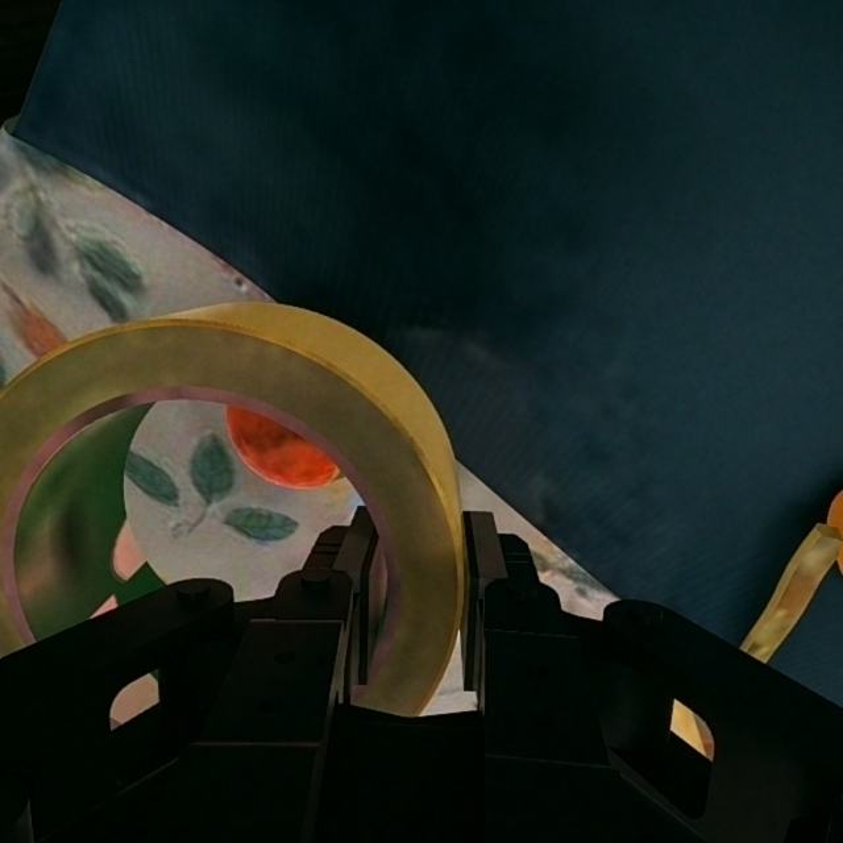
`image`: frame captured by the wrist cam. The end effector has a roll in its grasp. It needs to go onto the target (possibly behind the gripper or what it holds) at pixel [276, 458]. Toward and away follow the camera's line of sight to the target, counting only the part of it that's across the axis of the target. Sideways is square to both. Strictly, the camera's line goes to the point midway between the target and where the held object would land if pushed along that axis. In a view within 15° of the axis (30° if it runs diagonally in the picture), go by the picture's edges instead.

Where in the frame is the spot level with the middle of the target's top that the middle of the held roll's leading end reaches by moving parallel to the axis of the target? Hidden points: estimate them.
(294, 445)
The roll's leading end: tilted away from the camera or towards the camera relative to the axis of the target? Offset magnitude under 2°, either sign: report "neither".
Away
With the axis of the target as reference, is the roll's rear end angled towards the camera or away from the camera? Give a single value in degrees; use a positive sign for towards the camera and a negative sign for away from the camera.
24
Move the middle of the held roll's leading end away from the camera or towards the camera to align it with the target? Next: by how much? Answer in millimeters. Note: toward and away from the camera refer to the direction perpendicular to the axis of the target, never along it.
Away, 8.4 mm
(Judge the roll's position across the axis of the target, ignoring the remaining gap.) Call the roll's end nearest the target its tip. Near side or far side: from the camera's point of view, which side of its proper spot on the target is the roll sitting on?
Near side
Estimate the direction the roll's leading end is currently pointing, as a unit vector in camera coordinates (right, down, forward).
[0.04, -0.23, 0.97]
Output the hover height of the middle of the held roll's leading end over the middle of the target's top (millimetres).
24.1 mm
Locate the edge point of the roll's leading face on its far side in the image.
(171, 647)
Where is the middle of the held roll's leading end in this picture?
(262, 501)
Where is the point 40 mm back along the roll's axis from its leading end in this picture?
(212, 568)
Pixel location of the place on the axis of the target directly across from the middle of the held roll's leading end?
(243, 514)
